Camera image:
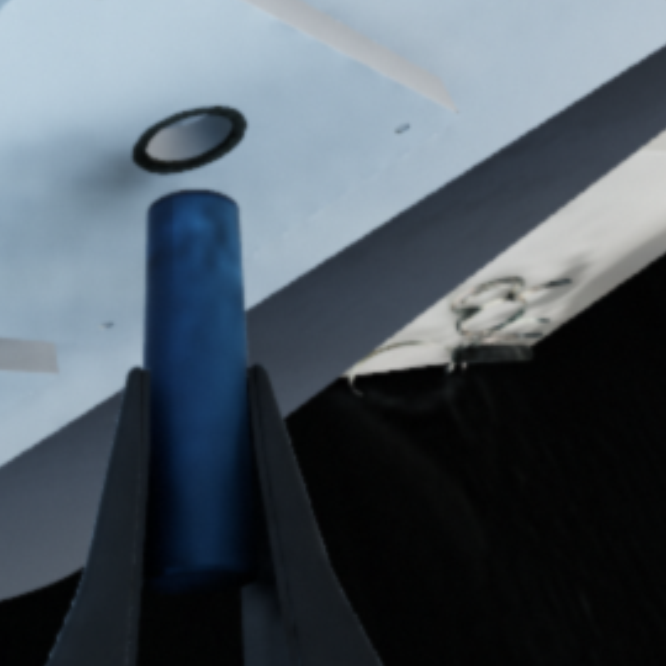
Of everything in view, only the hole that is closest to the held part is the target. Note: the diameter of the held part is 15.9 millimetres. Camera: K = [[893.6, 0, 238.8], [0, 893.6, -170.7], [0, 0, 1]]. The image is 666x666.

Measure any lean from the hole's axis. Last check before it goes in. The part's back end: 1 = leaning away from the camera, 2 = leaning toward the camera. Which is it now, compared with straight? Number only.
2
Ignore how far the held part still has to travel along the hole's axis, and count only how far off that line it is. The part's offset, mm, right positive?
-2.7 mm
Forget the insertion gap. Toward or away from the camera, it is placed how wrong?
Too much toward the camera
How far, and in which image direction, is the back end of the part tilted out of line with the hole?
13° to the left
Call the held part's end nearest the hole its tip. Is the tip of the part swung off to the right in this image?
Yes.
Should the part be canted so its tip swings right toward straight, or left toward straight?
Left
